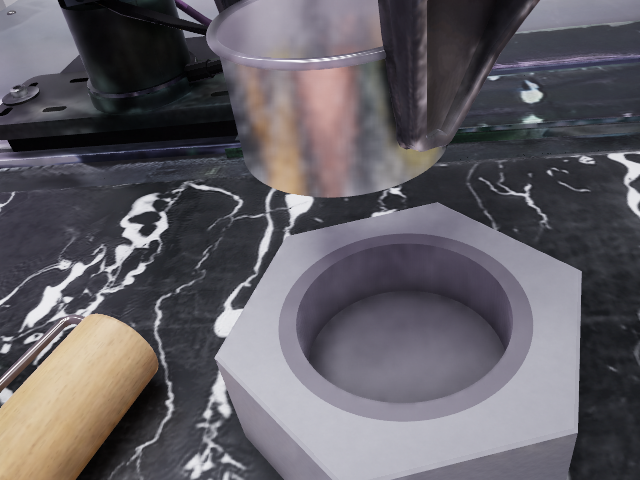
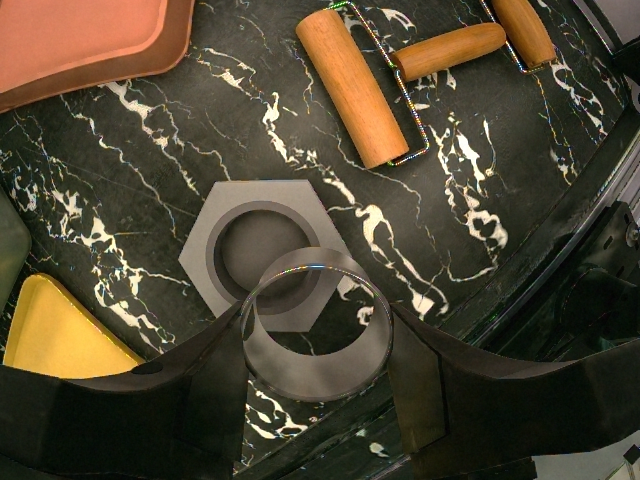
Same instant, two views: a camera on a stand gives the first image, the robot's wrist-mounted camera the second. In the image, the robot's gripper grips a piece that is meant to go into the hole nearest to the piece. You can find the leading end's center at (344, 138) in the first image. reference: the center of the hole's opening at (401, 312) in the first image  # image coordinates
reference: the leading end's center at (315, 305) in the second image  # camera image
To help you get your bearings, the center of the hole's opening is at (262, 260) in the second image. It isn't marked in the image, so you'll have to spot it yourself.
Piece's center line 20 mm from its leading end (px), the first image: (337, 69)
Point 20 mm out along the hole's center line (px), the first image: (397, 258)
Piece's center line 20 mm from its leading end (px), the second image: (315, 324)
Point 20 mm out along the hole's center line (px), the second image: (257, 269)
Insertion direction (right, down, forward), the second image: [-0.03, -0.19, 0.98]
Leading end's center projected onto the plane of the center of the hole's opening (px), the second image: (313, 280)
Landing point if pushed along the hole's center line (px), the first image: (358, 246)
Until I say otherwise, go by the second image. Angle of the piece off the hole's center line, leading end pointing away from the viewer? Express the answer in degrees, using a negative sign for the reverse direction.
-1
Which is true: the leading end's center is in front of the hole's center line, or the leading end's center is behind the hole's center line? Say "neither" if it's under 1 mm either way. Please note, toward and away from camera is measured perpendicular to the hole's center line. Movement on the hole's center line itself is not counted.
Behind
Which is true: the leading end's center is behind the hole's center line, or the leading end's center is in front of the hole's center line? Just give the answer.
Behind
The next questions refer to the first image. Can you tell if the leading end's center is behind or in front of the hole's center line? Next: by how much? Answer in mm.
30.4 mm behind
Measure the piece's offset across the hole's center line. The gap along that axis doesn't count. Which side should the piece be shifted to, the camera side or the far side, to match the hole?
The camera side, 30.4 mm.
